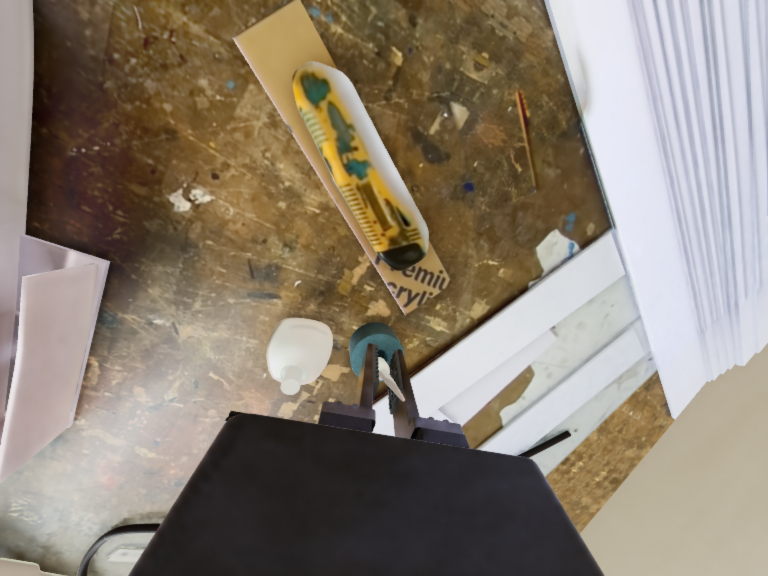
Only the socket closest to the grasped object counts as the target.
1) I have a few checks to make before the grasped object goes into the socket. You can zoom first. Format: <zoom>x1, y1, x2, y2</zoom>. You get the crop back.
<zoom>320, 320, 440, 440</zoom>
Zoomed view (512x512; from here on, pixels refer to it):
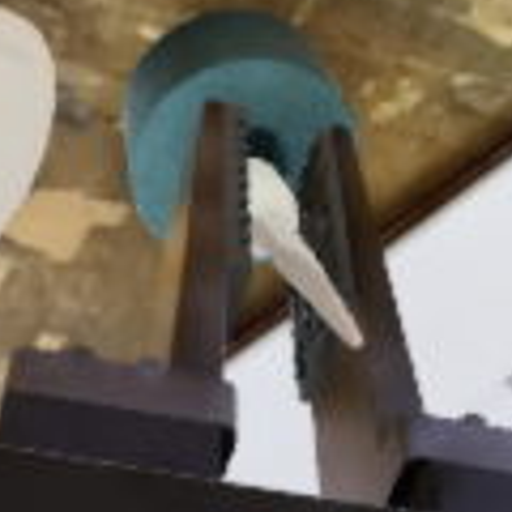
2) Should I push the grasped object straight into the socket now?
Not yet. Swing the grasped object's rear end 5° to the left and 20° away from the viewer, pivoting on its leading end. Shift the grasped object 2.1 mm to the right. Then push it straight in.
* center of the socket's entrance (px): (248, 166)
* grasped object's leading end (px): (245, 198)
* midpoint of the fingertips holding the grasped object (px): (261, 169)
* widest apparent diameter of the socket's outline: 88 px
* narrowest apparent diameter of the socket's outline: 76 px
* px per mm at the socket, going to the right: 5.3
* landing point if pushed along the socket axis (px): (236, 166)
